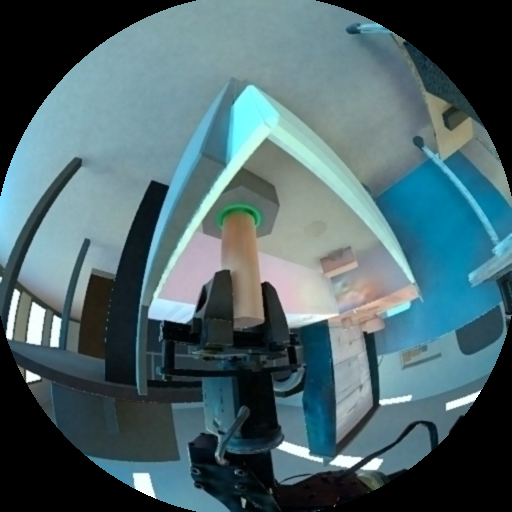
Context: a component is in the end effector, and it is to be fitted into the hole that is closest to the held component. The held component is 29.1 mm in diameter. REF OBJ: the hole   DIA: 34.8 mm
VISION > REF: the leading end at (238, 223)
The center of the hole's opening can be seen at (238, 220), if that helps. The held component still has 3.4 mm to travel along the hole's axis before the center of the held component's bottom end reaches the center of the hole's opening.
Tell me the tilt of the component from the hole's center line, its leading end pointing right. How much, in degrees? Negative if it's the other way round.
1.2
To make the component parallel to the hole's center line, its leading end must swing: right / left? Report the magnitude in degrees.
left, 1.2°
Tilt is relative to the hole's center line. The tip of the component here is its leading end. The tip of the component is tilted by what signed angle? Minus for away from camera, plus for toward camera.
-4.2°
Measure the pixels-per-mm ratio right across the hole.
1.1
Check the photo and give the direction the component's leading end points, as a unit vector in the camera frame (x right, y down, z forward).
[-0.07, -0.82, 0.57]
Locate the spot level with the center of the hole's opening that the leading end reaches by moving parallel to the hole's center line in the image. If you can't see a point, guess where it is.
(238, 220)
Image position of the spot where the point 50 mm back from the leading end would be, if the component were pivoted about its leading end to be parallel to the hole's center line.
(241, 273)
